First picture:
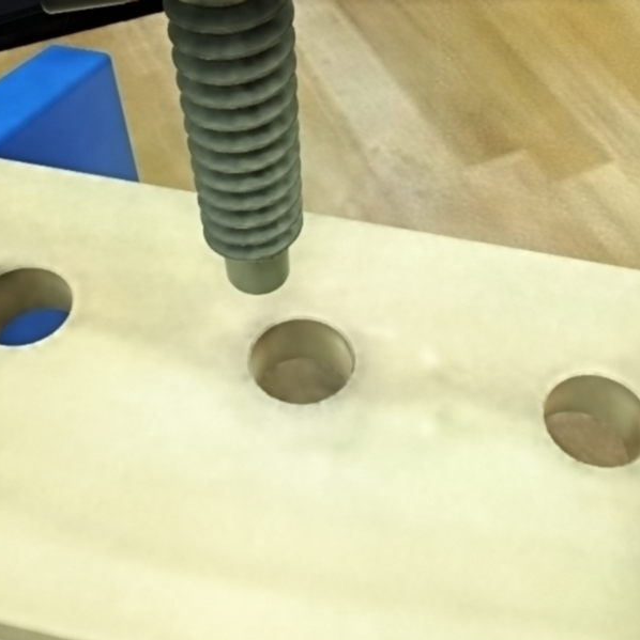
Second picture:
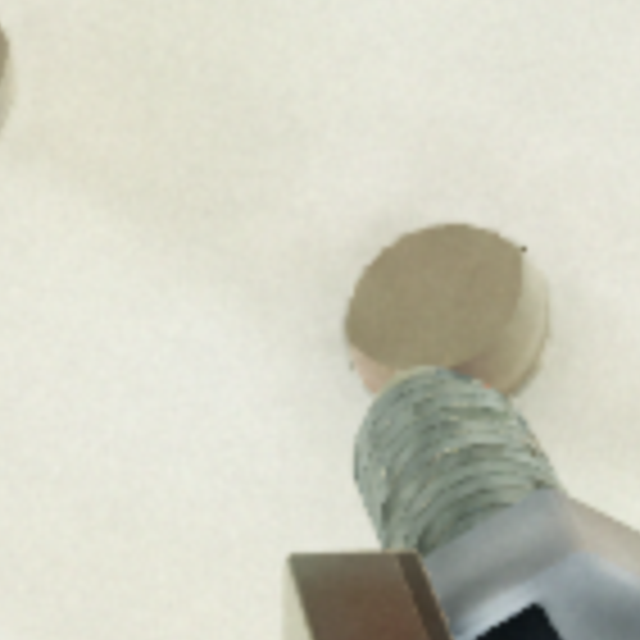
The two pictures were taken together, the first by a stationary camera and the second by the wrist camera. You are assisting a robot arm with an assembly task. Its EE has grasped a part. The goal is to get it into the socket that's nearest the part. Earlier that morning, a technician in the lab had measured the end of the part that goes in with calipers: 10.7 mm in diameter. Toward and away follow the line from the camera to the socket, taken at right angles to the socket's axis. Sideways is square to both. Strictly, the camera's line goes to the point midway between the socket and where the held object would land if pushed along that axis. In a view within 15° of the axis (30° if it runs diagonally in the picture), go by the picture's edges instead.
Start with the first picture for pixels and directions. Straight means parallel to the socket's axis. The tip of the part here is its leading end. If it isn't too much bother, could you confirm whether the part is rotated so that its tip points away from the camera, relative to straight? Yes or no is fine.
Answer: No
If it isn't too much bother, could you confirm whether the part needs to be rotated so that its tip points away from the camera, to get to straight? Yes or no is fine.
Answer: Yes
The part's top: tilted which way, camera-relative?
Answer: Away from the camera.
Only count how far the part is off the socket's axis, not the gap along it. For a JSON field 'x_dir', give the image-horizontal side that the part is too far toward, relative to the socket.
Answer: left
